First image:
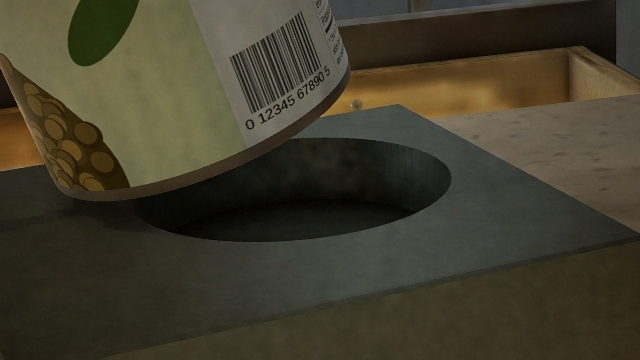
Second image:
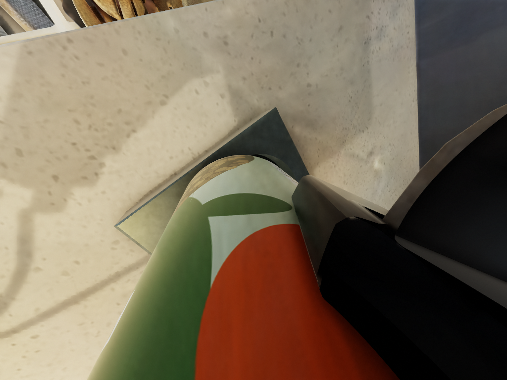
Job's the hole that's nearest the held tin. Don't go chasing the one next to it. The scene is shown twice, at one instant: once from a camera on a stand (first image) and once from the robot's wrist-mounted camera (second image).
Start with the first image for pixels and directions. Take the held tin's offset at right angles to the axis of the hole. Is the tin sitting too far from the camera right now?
Yes
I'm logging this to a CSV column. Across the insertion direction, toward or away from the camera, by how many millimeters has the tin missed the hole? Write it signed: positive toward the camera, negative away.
-7
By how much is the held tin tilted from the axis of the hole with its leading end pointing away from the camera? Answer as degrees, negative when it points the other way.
+5
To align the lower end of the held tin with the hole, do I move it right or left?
right
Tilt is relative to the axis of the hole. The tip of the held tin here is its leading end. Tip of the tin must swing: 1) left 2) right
1
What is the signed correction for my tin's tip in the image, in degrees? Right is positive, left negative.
-16°
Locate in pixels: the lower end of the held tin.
(202, 120)
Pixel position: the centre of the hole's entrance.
(290, 184)
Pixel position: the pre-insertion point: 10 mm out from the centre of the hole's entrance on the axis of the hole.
(287, 143)
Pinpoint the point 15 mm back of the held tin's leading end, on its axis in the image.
(178, 63)
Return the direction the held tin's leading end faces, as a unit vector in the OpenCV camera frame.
[0.33, 0.86, 0.39]
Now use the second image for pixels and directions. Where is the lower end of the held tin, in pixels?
(241, 211)
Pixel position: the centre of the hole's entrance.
(259, 202)
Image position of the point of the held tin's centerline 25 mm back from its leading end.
(246, 233)
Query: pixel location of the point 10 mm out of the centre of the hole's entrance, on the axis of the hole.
(265, 206)
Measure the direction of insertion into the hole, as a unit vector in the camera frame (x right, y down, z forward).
[-0.40, -0.20, 0.89]
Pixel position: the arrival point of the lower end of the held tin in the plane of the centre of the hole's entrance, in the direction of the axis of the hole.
(234, 204)
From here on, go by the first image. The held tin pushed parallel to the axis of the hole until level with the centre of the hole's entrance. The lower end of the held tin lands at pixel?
(208, 181)
